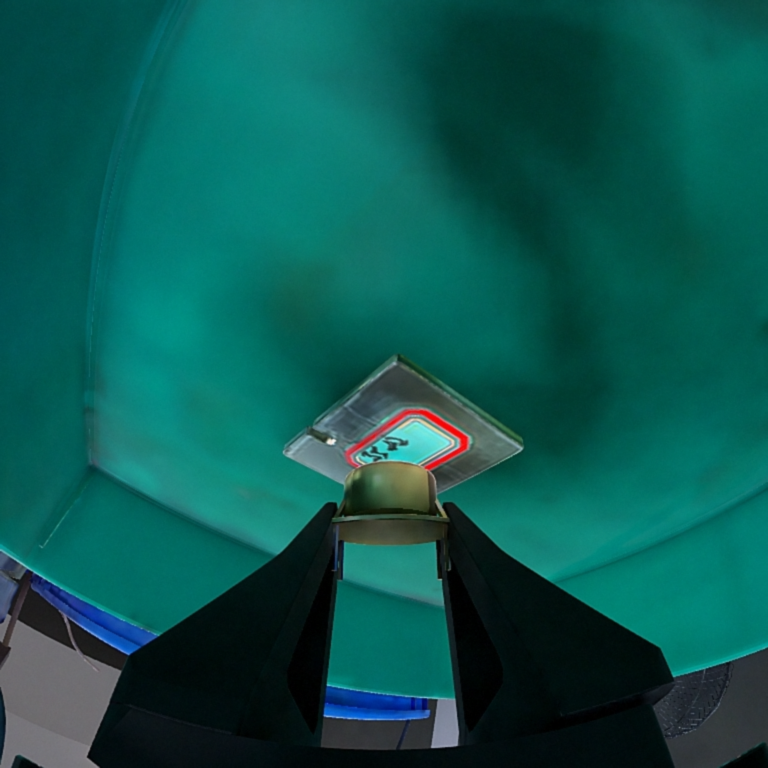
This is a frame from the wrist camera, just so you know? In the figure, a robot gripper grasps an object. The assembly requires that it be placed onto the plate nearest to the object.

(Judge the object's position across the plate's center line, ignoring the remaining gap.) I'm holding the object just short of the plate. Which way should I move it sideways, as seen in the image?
Right.
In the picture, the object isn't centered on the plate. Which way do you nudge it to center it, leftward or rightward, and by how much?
Rightward, 1.0 mm
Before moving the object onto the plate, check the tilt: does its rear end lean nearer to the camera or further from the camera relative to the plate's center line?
Further
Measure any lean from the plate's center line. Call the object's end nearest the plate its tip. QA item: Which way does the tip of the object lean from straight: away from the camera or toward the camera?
The tip leans 8° toward the camera.
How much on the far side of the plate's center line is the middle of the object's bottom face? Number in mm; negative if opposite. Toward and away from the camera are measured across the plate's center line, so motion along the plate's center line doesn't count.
+0.2
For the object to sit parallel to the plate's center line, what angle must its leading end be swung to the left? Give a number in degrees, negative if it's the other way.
-7
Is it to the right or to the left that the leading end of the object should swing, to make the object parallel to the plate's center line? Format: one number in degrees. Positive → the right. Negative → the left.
+7
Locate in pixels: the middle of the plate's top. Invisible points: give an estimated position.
(396, 454)
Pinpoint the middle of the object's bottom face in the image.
(389, 476)
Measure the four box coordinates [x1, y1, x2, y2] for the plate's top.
[280, 355, 527, 512]
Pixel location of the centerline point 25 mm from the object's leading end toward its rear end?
(390, 560)
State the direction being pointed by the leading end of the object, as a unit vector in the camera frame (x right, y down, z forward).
[0.00, -0.80, 0.60]
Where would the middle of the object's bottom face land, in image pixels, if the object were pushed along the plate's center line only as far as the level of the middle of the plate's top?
(392, 453)
